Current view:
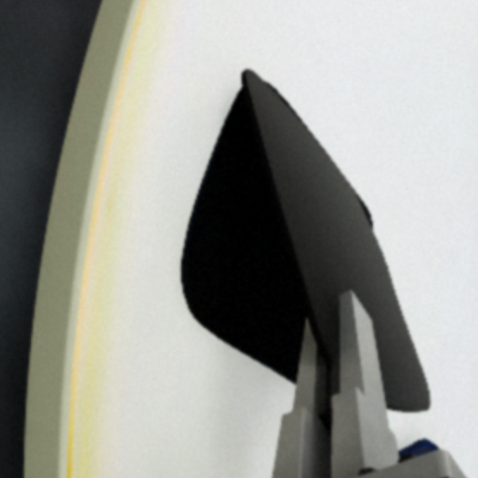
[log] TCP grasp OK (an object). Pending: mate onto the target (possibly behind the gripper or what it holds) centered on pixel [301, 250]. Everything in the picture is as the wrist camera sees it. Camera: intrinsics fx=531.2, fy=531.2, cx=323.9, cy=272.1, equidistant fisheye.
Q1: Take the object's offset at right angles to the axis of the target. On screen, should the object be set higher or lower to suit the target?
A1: higher

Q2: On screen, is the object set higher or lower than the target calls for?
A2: lower

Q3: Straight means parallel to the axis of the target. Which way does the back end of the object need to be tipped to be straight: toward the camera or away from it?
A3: The back end needs to be tipped toward the camera.

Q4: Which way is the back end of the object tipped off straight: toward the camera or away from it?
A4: The back end is tipped away from the camera.

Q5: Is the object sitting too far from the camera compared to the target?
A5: No

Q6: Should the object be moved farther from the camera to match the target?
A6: Yes

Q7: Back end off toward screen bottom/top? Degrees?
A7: Toward screen top, 22.4°
